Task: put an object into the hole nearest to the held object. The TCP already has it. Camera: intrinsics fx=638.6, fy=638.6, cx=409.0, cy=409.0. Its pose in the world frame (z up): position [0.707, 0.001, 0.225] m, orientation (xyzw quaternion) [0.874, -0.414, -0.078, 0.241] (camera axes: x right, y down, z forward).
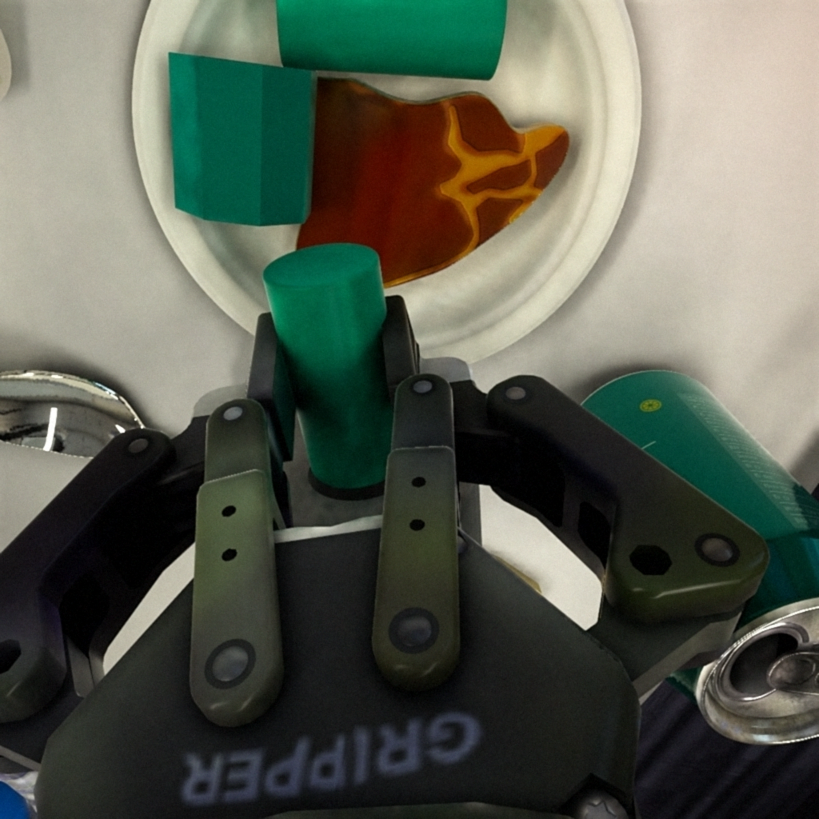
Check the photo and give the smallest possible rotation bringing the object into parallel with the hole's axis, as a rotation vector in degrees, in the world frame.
[-3, 3, -1]
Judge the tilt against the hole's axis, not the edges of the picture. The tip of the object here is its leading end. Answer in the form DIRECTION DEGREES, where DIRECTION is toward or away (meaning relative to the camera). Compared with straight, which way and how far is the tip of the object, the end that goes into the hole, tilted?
away 4
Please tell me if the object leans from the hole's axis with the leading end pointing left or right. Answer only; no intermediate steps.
Right
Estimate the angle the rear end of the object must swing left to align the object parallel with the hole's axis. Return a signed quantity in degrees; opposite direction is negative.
-2
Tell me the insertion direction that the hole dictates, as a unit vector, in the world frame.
[-0.70, -0.71, 0.00]
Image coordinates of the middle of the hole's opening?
(361, 467)
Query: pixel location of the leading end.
(359, 457)
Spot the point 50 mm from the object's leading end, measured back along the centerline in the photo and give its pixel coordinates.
(327, 299)
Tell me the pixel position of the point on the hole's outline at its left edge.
(307, 476)
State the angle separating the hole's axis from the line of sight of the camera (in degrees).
56 degrees
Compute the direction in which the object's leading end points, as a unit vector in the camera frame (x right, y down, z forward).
[0.11, 0.82, 0.55]
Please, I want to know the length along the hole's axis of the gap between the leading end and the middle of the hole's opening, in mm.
3 mm
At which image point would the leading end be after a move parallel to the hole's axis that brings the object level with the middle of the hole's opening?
(360, 467)
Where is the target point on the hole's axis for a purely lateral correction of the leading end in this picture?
(359, 457)
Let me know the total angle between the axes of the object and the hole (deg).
5 degrees
